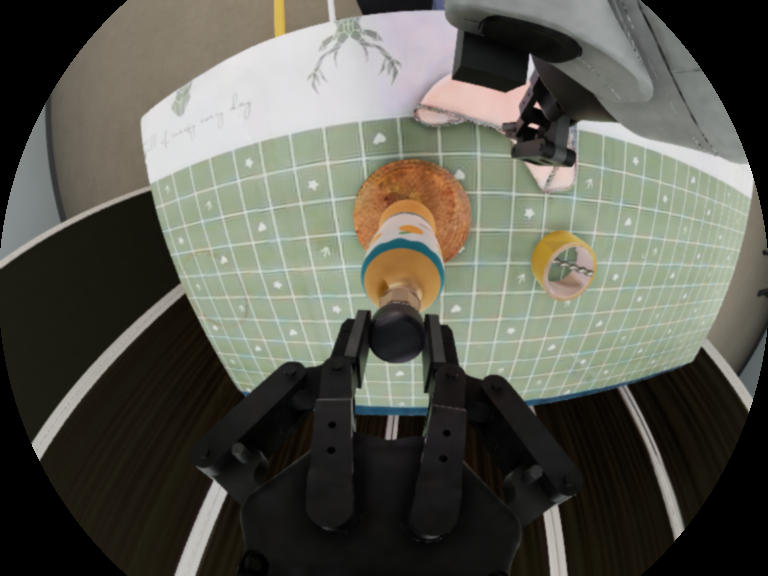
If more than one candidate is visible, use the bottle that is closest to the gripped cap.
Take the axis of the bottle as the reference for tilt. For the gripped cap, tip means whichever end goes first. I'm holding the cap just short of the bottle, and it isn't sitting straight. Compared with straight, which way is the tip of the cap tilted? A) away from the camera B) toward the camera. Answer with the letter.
A
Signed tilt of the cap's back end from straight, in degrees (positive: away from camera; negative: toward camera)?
-9.9°
